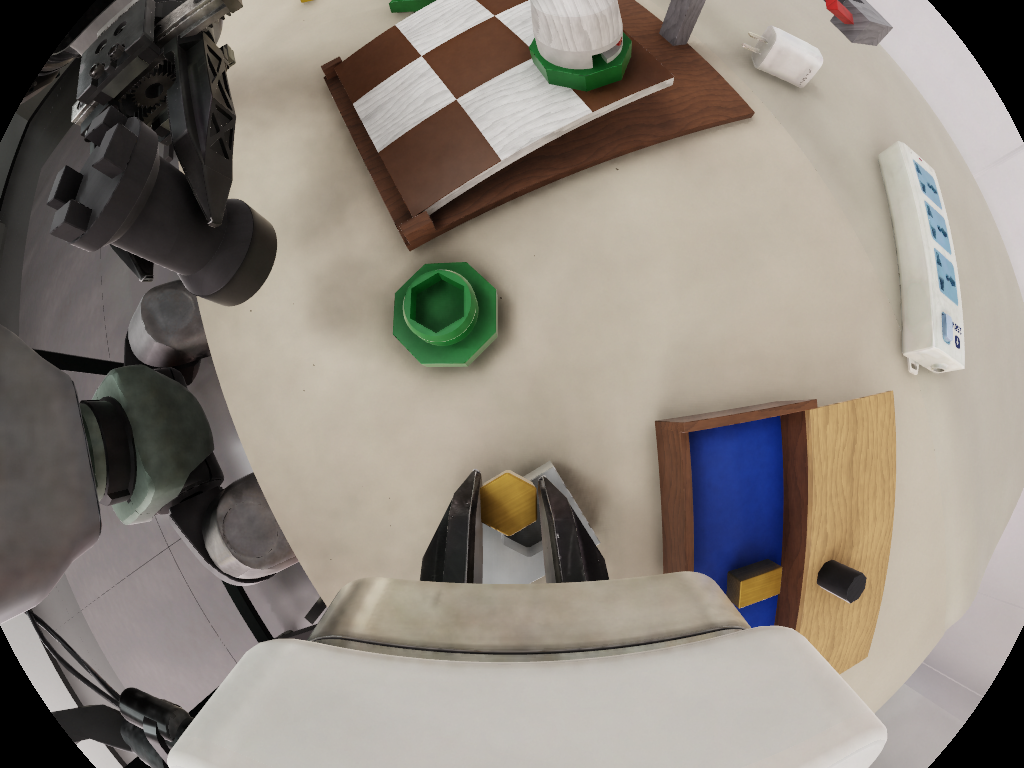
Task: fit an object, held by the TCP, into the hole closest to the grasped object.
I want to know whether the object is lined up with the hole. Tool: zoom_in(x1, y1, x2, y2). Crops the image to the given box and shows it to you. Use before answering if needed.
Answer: zoom_in(420, 420, 610, 610)
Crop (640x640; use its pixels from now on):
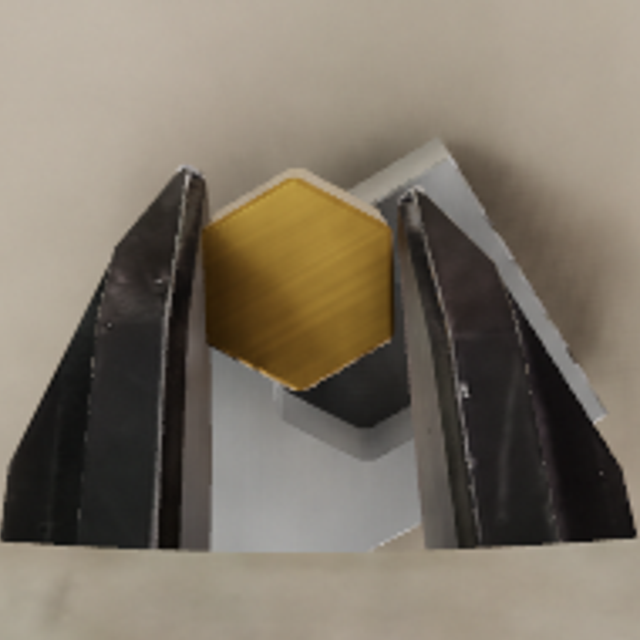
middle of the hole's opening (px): (365, 366)
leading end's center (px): (298, 262)
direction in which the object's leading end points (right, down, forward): [0.00, 0.17, 0.99]
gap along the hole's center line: 3.4 mm
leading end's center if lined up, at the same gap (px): (366, 375)
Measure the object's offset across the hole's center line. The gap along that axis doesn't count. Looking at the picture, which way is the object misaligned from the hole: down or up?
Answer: Up
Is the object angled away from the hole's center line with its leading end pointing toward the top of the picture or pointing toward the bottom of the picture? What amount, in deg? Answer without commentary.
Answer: 6 degrees down
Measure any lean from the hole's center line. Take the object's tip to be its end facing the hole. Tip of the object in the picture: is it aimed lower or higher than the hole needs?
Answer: lower
